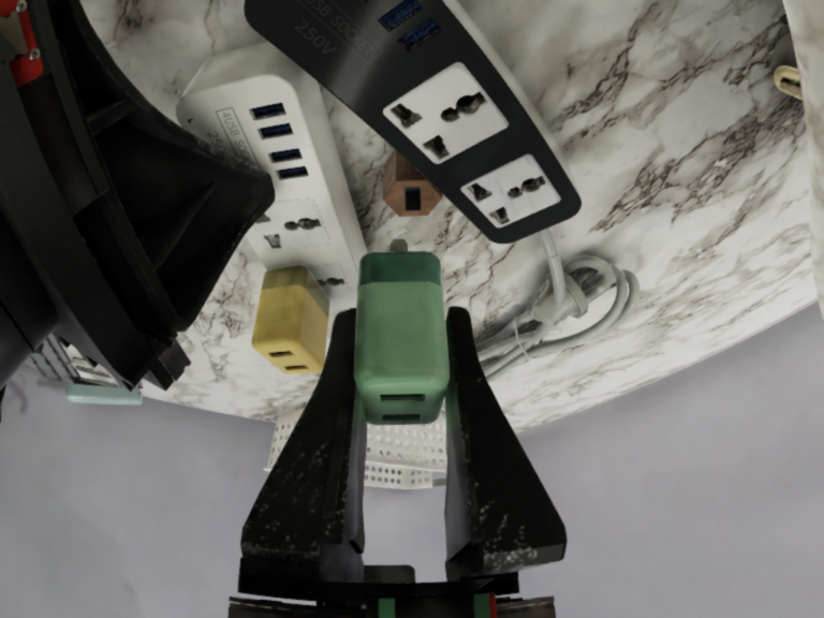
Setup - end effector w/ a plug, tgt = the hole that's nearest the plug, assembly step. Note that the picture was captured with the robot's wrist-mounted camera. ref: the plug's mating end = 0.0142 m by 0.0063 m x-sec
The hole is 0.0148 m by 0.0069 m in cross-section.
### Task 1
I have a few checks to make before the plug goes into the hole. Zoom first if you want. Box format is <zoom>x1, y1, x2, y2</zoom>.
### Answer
<zoom>260, 100, 540, 380</zoom>
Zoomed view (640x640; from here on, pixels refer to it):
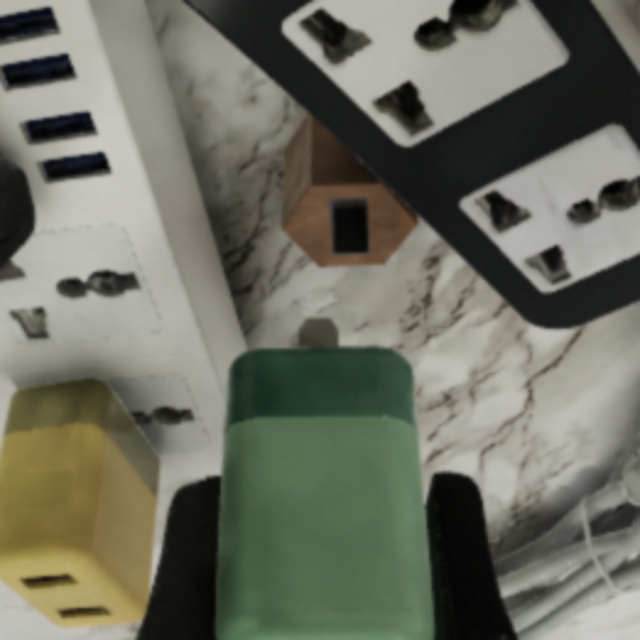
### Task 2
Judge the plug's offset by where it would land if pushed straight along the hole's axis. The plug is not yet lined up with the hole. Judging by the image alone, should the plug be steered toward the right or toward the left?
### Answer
Toward the right
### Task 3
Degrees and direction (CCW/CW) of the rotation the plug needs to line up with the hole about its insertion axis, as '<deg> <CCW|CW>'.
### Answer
4 CCW
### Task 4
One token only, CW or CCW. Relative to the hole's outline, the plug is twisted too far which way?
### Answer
CW
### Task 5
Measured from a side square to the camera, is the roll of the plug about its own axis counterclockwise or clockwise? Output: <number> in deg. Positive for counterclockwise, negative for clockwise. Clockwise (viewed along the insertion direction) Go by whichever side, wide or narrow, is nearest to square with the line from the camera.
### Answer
-1
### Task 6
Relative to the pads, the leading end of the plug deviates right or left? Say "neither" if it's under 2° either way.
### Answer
neither
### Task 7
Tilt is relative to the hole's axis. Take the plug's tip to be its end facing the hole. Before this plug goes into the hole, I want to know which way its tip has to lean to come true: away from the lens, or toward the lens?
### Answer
Toward the lens
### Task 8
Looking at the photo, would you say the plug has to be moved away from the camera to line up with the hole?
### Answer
Yes
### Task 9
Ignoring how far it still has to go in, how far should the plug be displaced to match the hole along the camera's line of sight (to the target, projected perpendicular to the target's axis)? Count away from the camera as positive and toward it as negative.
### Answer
+9.2 mm
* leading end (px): [318, 345]
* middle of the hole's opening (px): [349, 227]
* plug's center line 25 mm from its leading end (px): [320, 471]
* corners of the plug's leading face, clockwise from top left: [301, 317], [334, 316], [333, 372], [302, 372]
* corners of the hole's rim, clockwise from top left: [329, 201], [366, 199], [368, 252], [334, 253]
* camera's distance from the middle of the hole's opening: 19.3 cm
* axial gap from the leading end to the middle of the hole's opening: 36.3 mm
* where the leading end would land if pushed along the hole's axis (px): [319, 194]
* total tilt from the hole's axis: 3°
